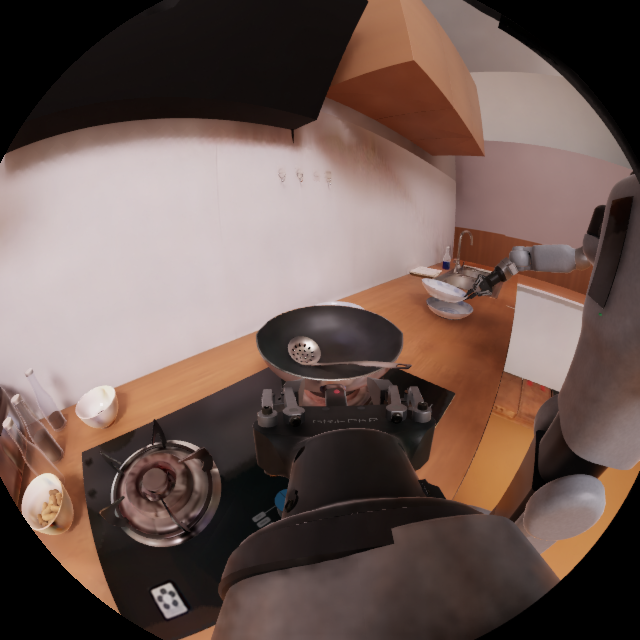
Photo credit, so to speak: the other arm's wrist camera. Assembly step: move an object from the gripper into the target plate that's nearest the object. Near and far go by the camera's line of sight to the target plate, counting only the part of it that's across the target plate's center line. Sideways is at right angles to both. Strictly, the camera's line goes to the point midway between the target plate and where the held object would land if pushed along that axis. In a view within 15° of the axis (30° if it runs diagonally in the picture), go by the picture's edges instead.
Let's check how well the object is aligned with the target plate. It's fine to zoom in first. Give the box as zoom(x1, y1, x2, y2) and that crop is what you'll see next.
zoom(380, 240, 490, 350)
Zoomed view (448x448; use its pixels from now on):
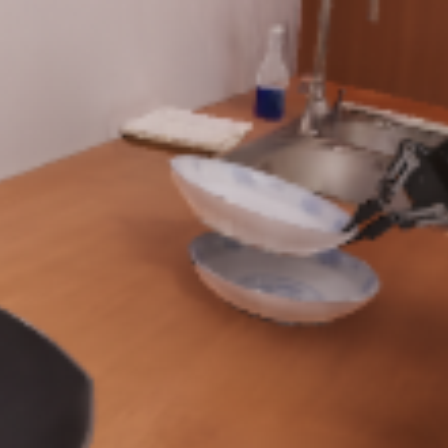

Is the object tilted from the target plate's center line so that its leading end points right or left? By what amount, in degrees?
9 deg left
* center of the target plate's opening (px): (284, 261)
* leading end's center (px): (252, 230)
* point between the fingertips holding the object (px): (333, 245)
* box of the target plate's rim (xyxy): [190, 229, 377, 300]
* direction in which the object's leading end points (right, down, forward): [-0.15, 0.89, 0.44]
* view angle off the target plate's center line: 72 deg

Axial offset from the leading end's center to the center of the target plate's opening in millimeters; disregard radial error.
Unclear at this size: about 0 to 40 mm. A closer look would help.
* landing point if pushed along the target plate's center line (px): (249, 253)
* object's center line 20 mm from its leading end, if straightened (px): (255, 211)
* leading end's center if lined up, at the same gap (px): (288, 238)
